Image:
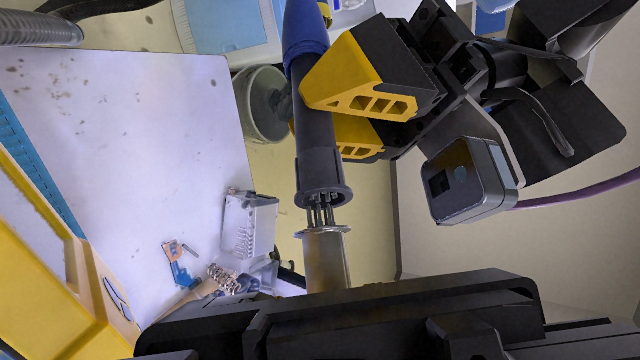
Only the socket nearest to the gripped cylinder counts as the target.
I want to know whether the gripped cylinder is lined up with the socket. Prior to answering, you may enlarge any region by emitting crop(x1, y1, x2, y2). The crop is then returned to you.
crop(260, 170, 410, 320)
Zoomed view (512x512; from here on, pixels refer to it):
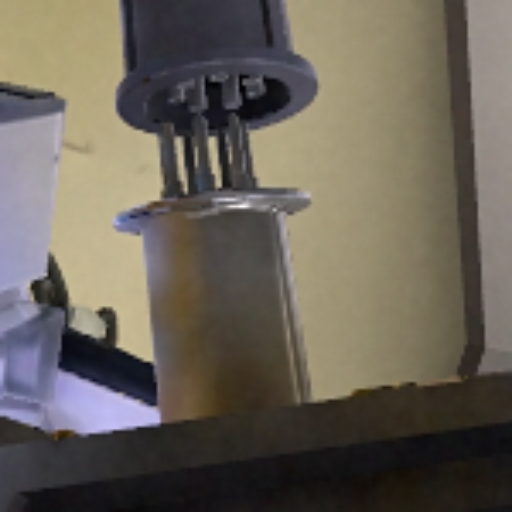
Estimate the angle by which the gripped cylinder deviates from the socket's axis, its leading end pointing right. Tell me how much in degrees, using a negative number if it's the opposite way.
-1
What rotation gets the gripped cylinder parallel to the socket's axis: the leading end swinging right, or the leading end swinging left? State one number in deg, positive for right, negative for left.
1
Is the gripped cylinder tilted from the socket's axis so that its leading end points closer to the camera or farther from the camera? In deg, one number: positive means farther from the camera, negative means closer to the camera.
-6
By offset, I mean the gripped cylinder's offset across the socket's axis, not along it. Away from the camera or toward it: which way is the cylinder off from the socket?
away
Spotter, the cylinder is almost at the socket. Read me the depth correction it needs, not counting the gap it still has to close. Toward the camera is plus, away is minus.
+3.6 mm
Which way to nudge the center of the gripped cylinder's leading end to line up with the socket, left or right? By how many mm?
2.8 mm right
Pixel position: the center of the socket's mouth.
[217, 103]
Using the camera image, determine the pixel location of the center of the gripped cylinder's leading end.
[201, 124]
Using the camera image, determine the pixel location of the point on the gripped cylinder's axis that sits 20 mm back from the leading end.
[218, 260]
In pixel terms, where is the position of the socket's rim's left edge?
[145, 111]
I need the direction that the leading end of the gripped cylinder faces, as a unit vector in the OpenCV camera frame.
[-0.12, -0.94, 0.33]
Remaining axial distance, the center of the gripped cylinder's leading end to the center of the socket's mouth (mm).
1.7 mm
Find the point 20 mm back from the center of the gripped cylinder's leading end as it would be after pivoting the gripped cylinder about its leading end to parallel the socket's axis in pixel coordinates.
[214, 258]
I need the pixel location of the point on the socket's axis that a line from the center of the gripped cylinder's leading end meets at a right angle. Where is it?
[219, 114]
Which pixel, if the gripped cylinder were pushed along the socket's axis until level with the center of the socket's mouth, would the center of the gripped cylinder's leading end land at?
[200, 113]
